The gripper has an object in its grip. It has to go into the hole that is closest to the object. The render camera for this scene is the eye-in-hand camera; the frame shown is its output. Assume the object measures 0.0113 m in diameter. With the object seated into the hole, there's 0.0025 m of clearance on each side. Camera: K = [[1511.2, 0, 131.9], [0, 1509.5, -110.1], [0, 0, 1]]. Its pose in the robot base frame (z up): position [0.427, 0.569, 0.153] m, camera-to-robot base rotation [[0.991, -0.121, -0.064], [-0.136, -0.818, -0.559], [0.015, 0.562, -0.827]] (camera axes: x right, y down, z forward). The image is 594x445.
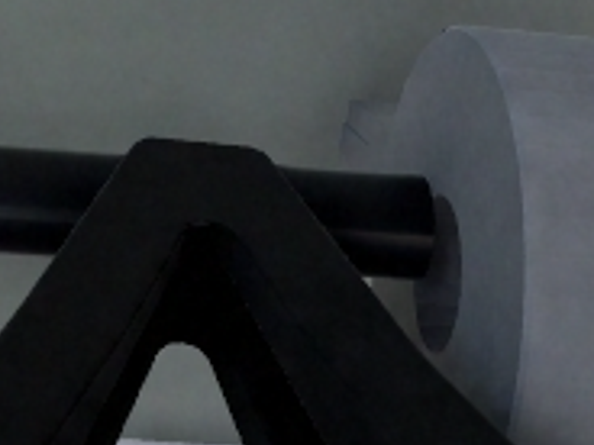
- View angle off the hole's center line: 73°
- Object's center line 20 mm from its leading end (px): (238, 214)
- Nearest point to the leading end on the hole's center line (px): (434, 273)
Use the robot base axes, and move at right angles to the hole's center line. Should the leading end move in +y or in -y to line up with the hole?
+y
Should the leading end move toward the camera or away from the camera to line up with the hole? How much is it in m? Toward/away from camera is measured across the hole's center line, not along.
0.0062 m toward
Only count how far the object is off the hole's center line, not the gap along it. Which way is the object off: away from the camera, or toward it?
away
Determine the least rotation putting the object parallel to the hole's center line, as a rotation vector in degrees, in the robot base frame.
[0, -1, 0]
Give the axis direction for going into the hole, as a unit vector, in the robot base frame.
[0.96, -0.27, 0.00]
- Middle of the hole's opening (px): (436, 273)
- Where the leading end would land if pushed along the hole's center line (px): (421, 227)
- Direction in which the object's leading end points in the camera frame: [0.99, 0.09, 0.10]
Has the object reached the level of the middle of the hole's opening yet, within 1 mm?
Yes
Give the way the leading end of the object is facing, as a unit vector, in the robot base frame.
[0.97, -0.26, -0.01]
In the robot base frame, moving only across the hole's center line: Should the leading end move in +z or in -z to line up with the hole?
+z
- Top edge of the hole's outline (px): (439, 193)
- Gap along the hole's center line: 0.0003 m
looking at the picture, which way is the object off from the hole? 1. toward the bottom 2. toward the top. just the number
2
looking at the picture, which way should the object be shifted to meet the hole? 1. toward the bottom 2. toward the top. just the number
1
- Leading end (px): (418, 227)
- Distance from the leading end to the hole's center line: 0.0077 m
